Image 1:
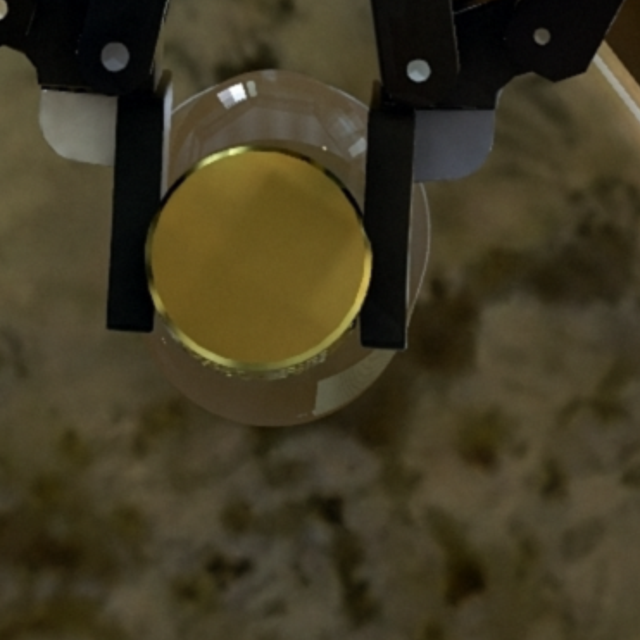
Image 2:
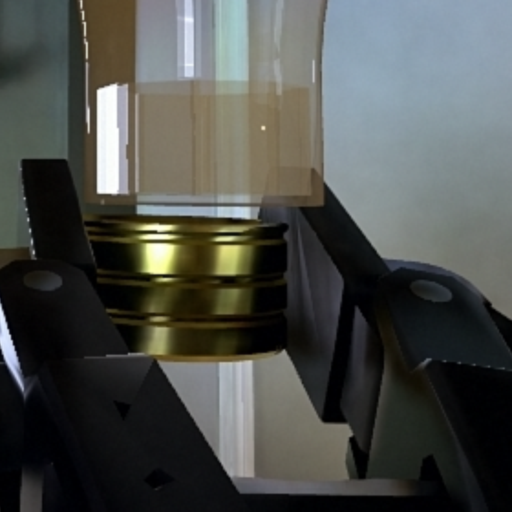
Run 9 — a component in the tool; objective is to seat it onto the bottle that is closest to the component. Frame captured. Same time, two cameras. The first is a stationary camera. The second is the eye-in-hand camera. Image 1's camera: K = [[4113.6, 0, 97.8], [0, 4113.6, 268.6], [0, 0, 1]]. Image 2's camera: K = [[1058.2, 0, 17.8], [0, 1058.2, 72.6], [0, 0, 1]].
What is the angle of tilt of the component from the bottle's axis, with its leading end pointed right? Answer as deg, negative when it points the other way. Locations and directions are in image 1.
1
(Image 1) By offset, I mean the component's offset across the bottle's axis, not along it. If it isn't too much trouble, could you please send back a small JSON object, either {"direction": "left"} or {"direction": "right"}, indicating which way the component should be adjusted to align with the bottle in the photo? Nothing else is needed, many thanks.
{"direction": "right"}
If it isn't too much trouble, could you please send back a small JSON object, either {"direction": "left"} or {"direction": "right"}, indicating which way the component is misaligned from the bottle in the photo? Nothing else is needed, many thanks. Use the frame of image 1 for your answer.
{"direction": "left"}
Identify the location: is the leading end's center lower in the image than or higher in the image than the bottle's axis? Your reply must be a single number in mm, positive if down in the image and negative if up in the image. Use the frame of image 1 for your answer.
16.1
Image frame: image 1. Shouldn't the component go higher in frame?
Yes
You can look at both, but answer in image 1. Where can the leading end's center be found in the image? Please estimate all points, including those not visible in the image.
(260, 270)
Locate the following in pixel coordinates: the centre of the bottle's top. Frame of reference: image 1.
(272, 170)
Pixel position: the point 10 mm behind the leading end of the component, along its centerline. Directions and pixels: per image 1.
(259, 263)
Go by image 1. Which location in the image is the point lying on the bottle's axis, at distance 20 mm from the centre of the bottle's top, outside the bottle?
(272, 152)
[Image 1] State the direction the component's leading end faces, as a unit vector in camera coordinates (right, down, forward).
[0.06, 0.11, 0.99]
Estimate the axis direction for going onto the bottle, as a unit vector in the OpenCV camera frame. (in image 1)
[0.04, 0.11, 0.99]
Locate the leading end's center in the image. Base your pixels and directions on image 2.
(171, 218)
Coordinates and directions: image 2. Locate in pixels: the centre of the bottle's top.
(202, 203)
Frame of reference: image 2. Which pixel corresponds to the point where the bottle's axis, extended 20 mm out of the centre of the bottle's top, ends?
(203, 352)
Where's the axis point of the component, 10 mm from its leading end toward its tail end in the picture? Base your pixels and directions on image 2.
(171, 285)
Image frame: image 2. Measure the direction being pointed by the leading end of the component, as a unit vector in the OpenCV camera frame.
[0.02, -1.00, 0.10]
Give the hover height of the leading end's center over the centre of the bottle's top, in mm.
2.8
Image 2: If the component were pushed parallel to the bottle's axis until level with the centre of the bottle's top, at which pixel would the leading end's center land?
(171, 200)
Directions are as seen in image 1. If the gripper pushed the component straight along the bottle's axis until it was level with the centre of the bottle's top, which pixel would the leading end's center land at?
(260, 272)
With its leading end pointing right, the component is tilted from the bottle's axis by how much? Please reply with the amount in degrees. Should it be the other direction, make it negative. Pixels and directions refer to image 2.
1
